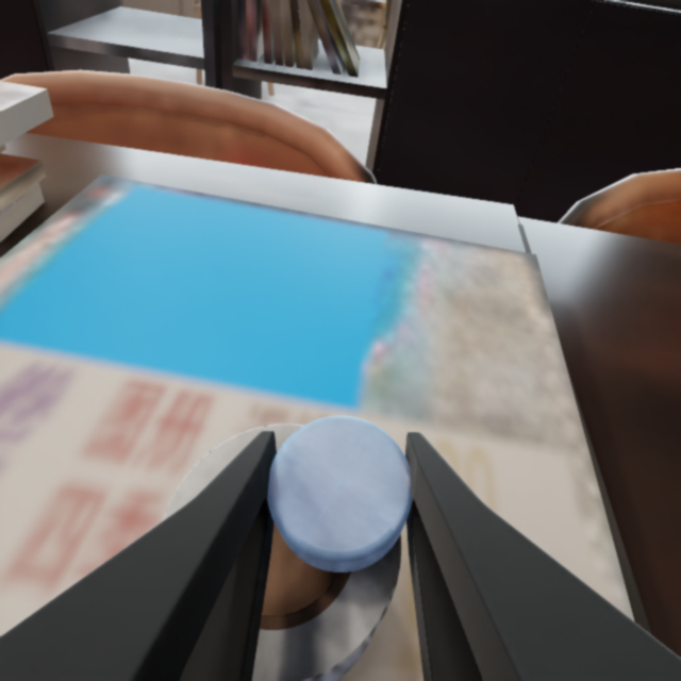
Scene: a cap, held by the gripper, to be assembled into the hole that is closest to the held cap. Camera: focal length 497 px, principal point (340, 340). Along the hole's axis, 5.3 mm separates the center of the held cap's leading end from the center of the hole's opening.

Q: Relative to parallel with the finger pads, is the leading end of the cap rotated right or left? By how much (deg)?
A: 0 degrees
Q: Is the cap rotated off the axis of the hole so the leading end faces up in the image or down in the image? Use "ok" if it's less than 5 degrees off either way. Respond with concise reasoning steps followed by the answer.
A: Leading end at (340, 500)
10 mm back along its center line: (340, 489)
If it were straight, that would be at (339, 489)
The difference has a component of 0.6 px up in the image
At about 4.7 px/mm, that's 0.6 / 4.7 = 0.1 mm
Its tail end leans asin(0.1 / 10) = 1° that way, so its leading end points down in the image
So: ok
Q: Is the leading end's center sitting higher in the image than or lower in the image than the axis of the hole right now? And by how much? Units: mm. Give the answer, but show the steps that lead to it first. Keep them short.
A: Leading end at (340, 500), hole at (278, 539)
Gap along the axis ≈ 5.3 mm
Pushed straight in, it lands at (341, 505)
Its miss has a component of 32.9 px up in the image
Scale that way ≈ 4.39 px/mm
Offset = 32.9 / 4.39 = 7.5 mm
So: 7.5 mm higher
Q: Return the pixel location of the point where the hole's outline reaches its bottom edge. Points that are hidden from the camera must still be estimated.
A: (273, 615)
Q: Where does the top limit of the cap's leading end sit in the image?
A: (340, 437)
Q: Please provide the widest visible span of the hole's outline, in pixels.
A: 145
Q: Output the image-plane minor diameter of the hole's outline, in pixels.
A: 131
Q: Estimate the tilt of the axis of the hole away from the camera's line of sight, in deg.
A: 12
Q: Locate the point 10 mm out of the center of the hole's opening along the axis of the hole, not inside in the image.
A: (271, 531)
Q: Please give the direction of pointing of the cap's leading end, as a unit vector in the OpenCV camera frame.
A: [0.01, 0.52, 0.85]
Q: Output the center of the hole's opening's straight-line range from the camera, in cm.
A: 12.7 cm
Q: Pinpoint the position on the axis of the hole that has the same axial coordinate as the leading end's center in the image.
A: (274, 535)
